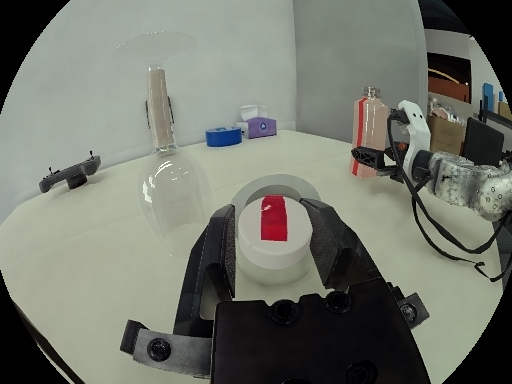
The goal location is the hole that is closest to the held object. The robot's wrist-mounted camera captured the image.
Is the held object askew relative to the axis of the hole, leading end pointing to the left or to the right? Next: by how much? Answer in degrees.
11.6 deg left

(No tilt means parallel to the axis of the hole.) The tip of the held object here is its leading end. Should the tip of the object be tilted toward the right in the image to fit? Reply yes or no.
yes

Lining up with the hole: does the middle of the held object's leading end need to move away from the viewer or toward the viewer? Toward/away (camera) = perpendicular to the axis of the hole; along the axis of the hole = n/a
Away

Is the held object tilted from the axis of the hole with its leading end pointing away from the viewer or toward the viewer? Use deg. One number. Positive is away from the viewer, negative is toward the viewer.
-1.6

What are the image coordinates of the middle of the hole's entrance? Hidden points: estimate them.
(273, 205)

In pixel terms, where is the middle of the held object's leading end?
(274, 236)

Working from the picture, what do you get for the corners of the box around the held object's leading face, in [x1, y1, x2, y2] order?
[238, 210, 309, 269]

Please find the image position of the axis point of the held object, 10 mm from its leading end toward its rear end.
(275, 226)

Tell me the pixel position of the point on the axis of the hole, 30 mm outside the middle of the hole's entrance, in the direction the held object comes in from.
(264, 172)

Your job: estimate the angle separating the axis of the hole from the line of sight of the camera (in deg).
39.9

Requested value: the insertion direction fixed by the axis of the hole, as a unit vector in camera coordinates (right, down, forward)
[0.22, 0.68, 0.70]

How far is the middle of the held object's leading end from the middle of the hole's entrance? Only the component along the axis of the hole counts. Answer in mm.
6.6 mm

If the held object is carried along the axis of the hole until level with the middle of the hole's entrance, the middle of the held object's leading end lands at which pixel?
(276, 242)

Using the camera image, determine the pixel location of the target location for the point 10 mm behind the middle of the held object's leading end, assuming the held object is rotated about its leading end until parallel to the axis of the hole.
(271, 227)

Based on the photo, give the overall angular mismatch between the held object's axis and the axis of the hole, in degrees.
11.7
